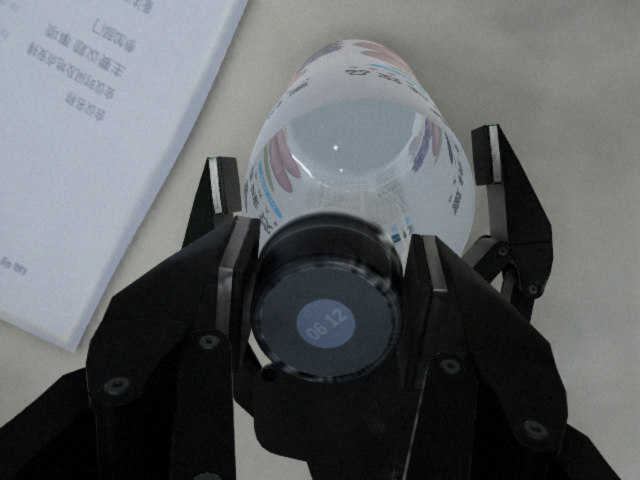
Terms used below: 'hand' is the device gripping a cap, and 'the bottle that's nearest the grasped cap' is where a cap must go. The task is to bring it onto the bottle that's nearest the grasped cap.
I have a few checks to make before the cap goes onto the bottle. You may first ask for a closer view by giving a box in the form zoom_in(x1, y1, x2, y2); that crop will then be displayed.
zoom_in(130, 150, 460, 480)
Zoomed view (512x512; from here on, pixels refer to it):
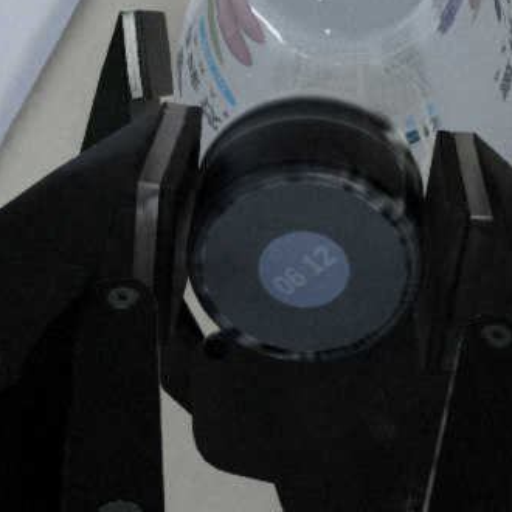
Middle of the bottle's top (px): (355, 182)
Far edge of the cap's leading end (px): (309, 283)
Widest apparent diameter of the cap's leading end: 224 px
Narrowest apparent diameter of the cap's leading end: 194 px
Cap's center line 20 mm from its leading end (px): (304, 270)
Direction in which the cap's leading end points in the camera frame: [0.05, -0.46, 0.89]
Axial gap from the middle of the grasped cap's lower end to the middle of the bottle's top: 4.4 mm
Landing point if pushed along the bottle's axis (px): (311, 177)
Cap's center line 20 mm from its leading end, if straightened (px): (305, 256)
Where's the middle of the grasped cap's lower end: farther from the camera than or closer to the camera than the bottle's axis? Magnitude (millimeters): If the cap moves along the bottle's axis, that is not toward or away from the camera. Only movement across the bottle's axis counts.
Closer, 0.7 mm
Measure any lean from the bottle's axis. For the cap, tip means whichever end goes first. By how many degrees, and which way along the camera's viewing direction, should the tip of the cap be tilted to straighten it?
5.9° away from the camera
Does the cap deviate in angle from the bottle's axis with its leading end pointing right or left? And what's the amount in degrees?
Right, 0.5 degrees
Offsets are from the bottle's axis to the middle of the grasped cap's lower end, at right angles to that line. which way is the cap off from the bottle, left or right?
left
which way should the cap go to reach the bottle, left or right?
right
